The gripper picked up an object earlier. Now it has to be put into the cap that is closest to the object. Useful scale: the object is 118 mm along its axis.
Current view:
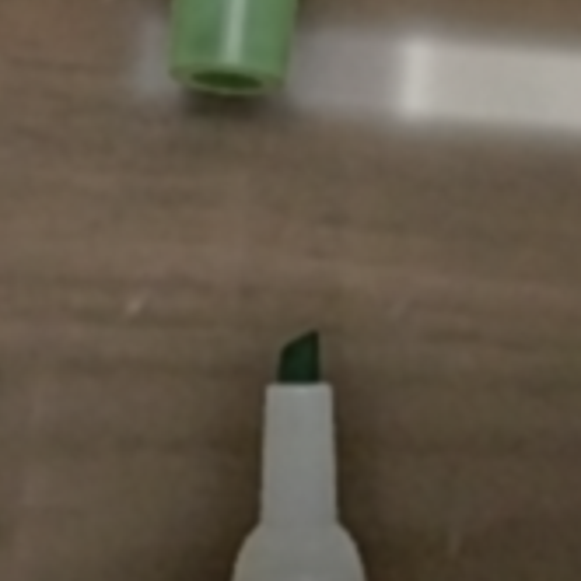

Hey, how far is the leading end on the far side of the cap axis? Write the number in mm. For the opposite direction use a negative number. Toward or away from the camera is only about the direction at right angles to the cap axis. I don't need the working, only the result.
-5.5
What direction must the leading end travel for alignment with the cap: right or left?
Left
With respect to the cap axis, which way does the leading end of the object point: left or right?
Left
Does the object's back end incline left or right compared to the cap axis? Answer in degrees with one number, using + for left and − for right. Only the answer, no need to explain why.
-5
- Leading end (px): [305, 330]
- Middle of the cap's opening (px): [227, 80]
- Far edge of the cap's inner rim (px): [227, 88]
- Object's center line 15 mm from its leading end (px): [305, 454]
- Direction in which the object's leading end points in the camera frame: [-0.01, -0.99, 0.16]
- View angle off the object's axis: 89°
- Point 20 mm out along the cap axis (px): [211, 230]
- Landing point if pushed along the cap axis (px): [327, 80]
